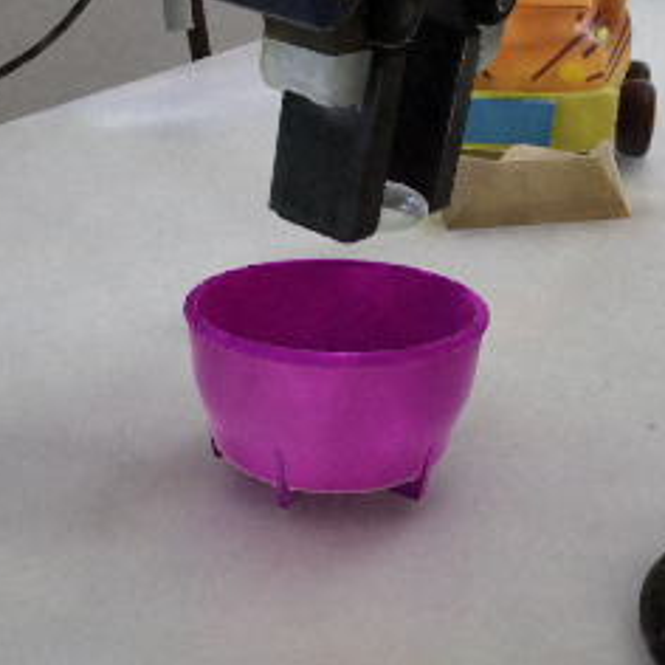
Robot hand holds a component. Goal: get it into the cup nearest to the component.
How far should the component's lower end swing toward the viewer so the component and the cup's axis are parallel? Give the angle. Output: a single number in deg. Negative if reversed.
0
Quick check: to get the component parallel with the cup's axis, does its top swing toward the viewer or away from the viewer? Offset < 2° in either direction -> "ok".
ok
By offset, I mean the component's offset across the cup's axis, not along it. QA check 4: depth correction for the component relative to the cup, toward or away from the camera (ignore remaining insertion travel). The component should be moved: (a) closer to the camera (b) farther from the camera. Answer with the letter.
a
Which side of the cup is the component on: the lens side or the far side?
the far side
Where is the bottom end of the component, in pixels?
[373, 221]
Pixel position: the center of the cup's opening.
[334, 301]
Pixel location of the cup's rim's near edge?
[330, 351]
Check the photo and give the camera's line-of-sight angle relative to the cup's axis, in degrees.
71
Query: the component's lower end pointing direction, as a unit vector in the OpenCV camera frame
[0.01, 0.92, 0.39]
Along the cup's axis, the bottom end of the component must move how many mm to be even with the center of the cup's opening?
14 mm
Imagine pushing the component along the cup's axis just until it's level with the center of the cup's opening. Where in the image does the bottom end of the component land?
[369, 288]
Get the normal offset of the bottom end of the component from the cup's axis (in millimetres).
11
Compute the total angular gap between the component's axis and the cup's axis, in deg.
0
